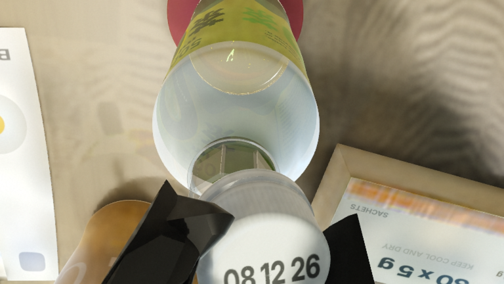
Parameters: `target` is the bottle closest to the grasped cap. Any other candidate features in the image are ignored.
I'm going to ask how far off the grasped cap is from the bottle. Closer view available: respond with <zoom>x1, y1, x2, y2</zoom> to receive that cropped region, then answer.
<zoom>120, 14, 390, 284</zoom>
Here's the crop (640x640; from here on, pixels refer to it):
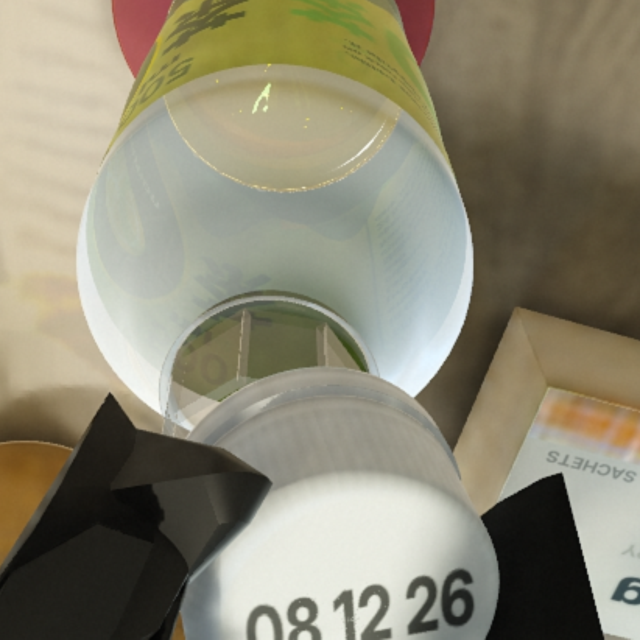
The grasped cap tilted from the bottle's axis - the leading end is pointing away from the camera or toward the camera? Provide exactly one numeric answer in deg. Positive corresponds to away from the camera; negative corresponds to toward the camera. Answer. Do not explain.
2.9
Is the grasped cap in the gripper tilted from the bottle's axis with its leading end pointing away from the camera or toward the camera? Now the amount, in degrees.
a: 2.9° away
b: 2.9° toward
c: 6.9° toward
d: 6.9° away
a
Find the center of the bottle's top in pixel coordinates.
x=263, y=474
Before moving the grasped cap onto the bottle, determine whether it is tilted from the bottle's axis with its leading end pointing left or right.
Left
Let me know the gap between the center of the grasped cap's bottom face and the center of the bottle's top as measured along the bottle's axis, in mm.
8.5 mm
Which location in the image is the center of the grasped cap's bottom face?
x=307, y=495
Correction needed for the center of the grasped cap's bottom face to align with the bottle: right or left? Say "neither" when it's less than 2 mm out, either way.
Left
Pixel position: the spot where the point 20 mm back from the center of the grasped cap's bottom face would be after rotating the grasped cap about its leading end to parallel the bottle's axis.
x=309, y=621
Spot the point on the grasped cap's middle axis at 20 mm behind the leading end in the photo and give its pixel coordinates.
x=347, y=611
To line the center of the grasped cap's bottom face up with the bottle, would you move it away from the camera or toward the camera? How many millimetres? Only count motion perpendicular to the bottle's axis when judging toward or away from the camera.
Away, 3.1 mm
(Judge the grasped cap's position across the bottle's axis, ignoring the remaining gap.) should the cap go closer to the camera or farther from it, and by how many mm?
farther from the camera, 3.1 mm
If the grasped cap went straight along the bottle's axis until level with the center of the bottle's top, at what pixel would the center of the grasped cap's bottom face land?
x=307, y=452
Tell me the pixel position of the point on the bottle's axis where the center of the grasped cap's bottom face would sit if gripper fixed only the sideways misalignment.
x=261, y=518
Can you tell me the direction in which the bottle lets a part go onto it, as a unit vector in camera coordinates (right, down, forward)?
[-0.01, -0.44, 0.90]
